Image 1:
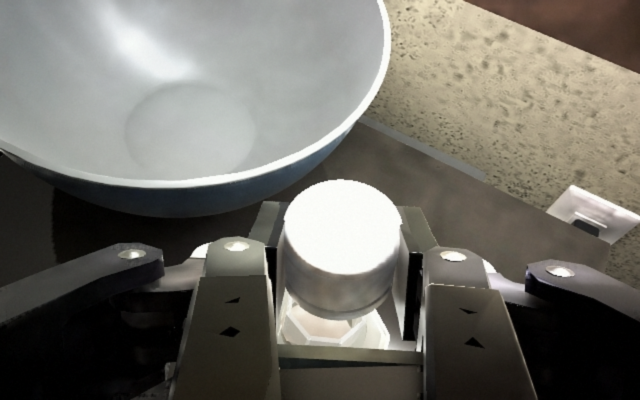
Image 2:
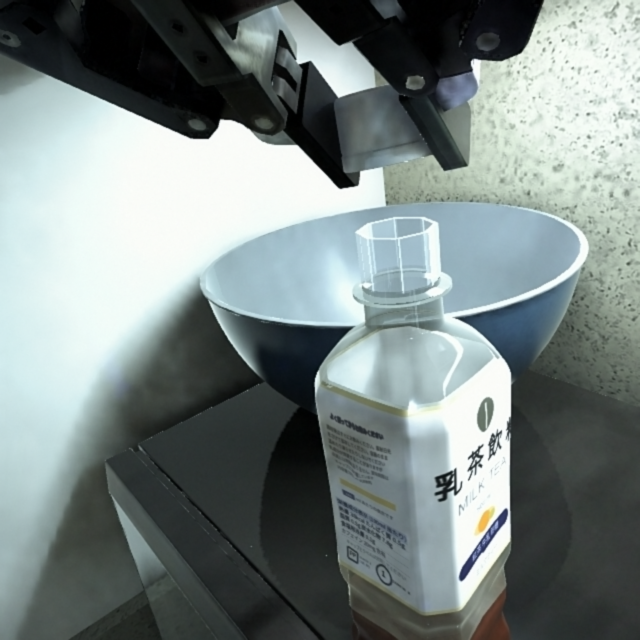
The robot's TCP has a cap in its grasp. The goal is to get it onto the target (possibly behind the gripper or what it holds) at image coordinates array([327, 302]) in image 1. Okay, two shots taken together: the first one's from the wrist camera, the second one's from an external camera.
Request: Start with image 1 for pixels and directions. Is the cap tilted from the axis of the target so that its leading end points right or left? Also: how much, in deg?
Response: 7.3 deg right
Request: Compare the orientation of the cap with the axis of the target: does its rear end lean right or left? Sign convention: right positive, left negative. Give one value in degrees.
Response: -7.3
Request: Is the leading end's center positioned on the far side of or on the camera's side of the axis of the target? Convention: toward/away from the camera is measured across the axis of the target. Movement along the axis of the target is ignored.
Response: Far side
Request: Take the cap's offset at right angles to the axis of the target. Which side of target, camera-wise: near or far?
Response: Far.
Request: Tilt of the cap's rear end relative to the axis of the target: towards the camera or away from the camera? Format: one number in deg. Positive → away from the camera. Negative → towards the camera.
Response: 0.9
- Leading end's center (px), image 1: x=338, y=268
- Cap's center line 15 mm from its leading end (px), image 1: x=341, y=239
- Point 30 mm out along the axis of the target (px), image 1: x=343, y=259
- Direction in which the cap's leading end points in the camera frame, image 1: [-0.02, 0.59, 0.81]
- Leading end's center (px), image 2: x=394, y=161
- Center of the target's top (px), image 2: x=396, y=227
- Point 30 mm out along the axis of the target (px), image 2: x=388, y=130
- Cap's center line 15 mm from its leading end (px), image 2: x=385, y=111
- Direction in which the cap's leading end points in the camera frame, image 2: [0.21, 0.93, 0.30]
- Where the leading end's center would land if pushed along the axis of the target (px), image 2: x=399, y=225
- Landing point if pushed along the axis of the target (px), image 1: x=328, y=296
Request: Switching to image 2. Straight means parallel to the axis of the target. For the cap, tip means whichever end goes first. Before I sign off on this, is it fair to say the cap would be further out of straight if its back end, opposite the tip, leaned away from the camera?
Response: Yes
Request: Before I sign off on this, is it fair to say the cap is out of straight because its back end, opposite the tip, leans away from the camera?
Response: Yes
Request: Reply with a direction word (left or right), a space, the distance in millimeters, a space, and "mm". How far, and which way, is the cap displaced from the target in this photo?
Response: right 0.9 mm
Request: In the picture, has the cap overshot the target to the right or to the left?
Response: It has overshot to the right.
